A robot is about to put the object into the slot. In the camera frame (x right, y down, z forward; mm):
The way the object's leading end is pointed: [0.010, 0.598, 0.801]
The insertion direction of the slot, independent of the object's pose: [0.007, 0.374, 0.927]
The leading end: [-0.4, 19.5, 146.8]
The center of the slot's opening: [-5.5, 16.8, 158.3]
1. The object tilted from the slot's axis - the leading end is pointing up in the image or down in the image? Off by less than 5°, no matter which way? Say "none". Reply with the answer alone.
down

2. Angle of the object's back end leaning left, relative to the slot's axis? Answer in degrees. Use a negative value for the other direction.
0

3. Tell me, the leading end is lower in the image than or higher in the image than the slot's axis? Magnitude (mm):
lower, 6.8 mm

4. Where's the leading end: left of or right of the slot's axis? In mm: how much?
right, 5.1 mm
